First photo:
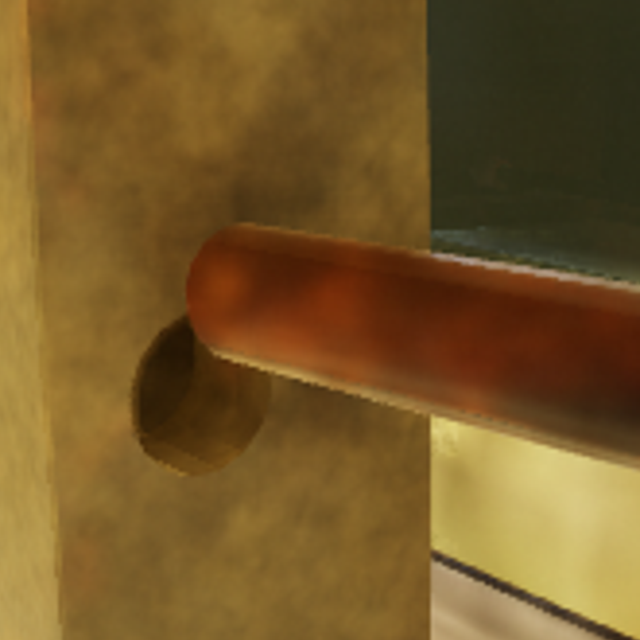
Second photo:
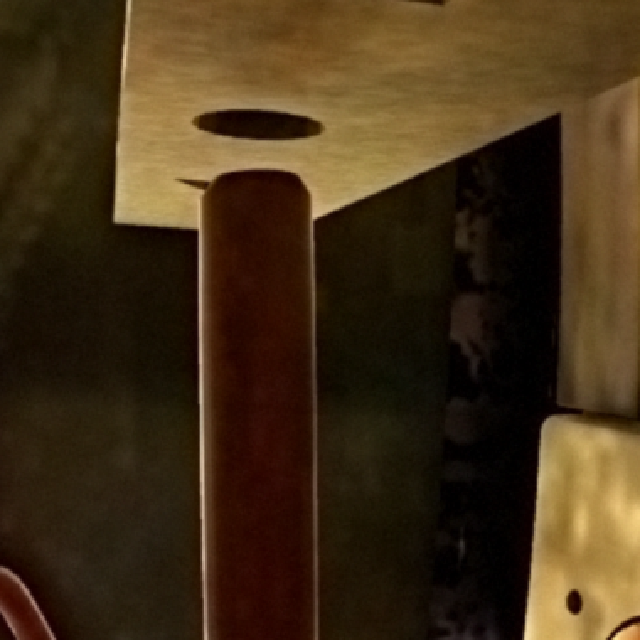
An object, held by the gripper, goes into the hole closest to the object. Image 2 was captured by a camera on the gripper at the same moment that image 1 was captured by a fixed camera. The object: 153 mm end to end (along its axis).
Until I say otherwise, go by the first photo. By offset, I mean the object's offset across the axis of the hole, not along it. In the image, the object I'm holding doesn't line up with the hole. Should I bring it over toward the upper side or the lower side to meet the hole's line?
lower
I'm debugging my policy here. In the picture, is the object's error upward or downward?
Upward
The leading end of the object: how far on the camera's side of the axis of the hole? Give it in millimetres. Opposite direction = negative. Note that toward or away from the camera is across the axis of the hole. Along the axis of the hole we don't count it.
5
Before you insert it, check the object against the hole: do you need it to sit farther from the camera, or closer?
Farther
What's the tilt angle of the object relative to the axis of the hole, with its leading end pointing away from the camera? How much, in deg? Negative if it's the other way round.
-2
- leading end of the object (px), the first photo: [226, 287]
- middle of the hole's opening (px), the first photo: [202, 393]
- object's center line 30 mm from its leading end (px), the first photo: [555, 353]
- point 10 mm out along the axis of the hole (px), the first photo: [278, 425]
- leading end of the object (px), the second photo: [256, 177]
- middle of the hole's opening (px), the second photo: [258, 126]
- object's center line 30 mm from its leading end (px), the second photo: [260, 559]
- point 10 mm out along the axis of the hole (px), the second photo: [252, 236]
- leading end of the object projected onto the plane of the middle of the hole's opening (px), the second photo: [260, 101]
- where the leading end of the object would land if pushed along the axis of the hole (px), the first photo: [180, 273]
